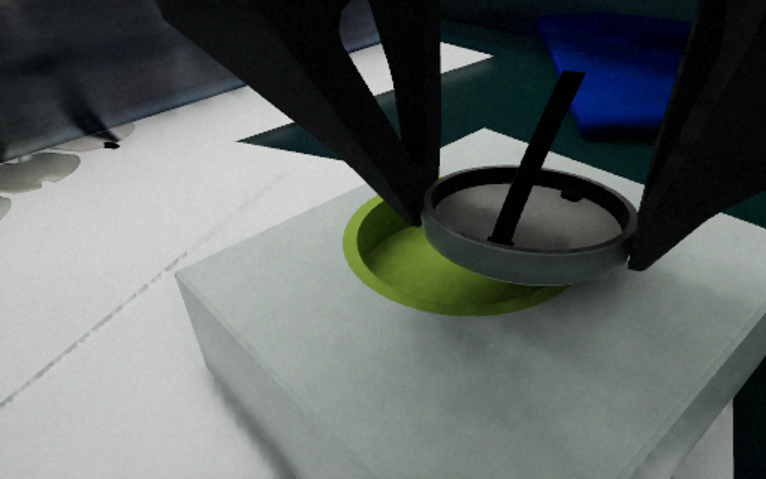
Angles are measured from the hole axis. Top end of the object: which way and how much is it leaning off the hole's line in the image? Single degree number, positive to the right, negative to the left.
2°
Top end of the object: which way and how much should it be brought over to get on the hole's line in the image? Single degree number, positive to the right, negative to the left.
-2°
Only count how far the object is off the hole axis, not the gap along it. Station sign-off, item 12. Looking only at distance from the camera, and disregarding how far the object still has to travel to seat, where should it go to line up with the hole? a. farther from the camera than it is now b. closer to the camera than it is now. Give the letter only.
a
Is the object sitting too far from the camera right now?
No
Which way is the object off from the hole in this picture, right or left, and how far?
Right, 15 mm
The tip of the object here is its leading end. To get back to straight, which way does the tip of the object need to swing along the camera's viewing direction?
Away from the camera
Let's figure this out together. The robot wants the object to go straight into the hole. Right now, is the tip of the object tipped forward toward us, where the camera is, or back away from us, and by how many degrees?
Forward toward us, 7 degrees.
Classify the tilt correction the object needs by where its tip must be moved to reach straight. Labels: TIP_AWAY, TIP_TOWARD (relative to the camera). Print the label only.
TIP_AWAY
